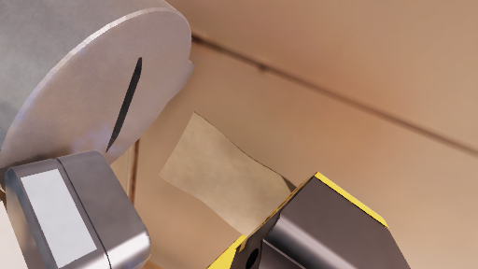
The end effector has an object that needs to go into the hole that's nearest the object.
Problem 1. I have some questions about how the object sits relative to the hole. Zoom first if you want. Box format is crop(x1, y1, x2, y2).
crop(60, 9, 320, 269)
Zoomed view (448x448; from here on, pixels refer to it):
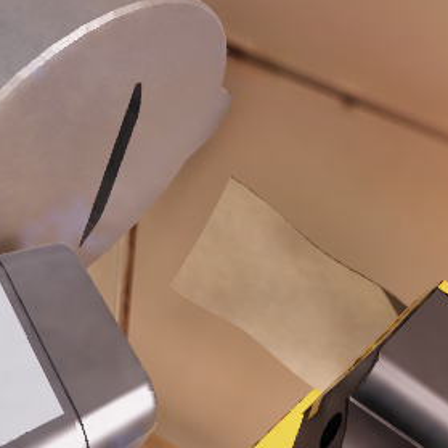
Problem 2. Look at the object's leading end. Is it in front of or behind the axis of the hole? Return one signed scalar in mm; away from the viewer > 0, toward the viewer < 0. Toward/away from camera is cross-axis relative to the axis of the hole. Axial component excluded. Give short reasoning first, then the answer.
Leading end at x=198, y=233, hole at x=111, y=174
Gap along the axis ≈ 22.2 mm
Pushed straight in, it lands at x=146, y=193
Its miss has a component of 38.2 px away from the viewer
Scale that way ≈ 1.18 px/mm
Offset = 38.2 / 1.18 = 32.4 mm
So: 32.4
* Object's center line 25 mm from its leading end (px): x=257, y=277
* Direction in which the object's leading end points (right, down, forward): [-0.80, -0.60, -0.04]
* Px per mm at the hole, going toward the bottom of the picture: 3.9
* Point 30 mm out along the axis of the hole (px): x=203, y=244
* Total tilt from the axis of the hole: 1°
